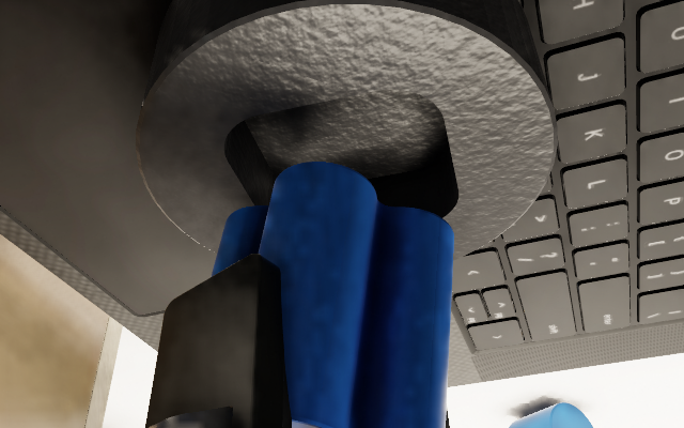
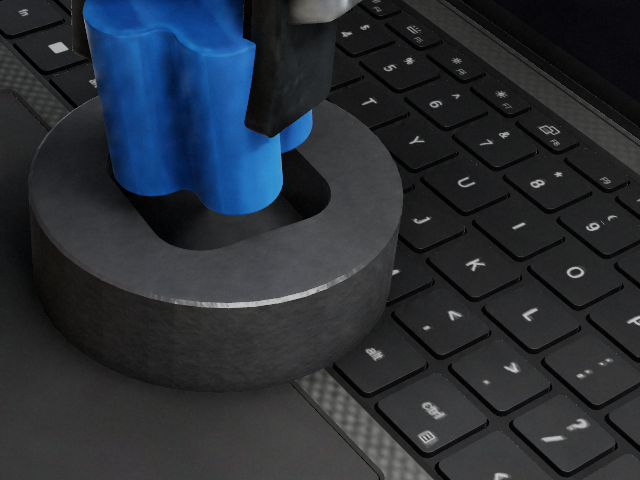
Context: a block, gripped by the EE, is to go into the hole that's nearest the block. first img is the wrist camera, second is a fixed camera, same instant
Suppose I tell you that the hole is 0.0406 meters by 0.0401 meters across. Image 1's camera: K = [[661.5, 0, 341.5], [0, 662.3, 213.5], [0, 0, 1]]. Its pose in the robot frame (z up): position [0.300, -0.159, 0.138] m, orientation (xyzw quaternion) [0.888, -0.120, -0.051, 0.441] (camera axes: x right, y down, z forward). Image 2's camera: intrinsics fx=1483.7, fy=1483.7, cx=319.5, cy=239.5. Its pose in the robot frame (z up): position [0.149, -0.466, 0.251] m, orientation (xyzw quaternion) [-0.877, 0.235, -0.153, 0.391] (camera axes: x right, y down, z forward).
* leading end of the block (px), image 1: [337, 231]
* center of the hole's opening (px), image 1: [346, 176]
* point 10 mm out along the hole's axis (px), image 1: [347, 218]
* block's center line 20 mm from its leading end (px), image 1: [322, 331]
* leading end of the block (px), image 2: [214, 146]
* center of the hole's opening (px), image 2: [218, 177]
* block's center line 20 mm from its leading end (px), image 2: [206, 71]
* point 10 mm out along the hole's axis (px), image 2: [219, 139]
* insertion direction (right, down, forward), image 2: [-0.08, 0.76, 0.65]
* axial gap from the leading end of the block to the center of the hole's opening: 0.0109 m
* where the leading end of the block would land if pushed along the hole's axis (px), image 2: [212, 187]
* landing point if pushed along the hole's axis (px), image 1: [336, 186]
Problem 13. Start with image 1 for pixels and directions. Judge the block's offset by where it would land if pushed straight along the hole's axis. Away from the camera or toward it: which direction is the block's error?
Away from the camera.
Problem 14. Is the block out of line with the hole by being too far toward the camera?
No
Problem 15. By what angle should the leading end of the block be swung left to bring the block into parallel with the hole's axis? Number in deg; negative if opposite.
8
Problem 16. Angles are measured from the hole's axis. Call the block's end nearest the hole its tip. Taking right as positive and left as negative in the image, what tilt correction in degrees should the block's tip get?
-8°
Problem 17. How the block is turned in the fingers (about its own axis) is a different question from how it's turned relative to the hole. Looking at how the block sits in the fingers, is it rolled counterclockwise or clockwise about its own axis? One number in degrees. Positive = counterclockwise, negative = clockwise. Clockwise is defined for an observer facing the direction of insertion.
14
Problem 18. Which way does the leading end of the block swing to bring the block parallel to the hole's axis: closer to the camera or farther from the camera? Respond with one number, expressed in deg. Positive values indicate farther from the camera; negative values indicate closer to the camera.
4
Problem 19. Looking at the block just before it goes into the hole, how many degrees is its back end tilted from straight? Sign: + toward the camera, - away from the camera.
-4°
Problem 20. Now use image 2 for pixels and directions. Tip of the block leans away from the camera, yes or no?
Yes
